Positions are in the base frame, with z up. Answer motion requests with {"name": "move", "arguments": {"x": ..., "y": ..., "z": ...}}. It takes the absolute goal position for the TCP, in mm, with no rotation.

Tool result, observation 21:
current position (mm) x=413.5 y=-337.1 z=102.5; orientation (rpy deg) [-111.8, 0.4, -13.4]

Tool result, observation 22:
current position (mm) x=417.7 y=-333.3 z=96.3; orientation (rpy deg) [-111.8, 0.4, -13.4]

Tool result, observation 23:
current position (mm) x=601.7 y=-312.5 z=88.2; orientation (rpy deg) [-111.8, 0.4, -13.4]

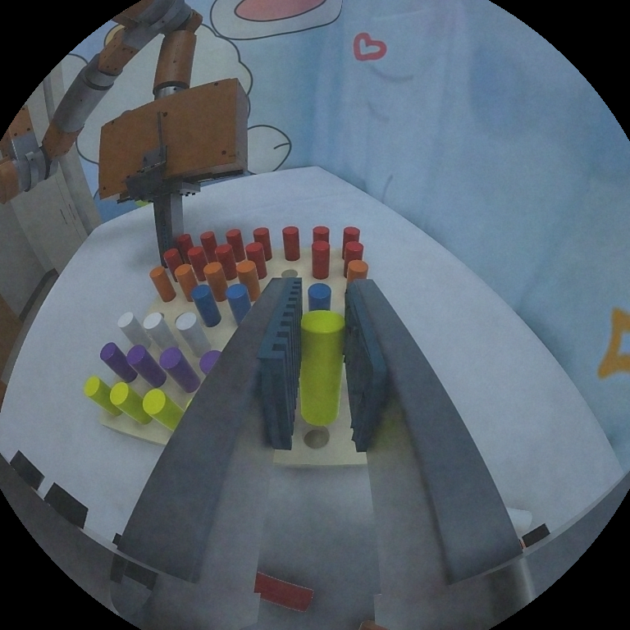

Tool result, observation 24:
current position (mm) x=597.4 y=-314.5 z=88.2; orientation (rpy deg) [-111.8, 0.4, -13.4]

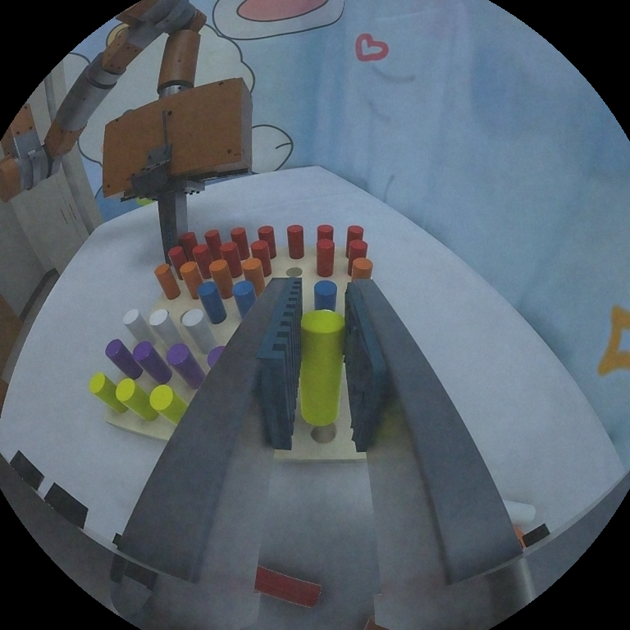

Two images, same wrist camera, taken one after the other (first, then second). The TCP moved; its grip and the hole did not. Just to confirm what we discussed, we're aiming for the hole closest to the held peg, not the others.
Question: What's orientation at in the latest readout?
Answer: [-111.8, 0.4, -13.4]
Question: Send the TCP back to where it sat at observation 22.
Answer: {"name": "move", "arguments": {"x": 417.7, "y": -333.3, "z": 96.3}}
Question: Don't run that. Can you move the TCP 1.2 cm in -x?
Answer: {"name": "move", "arguments": {"x": 585.4, "y": -314.5, "z": 88.2}}
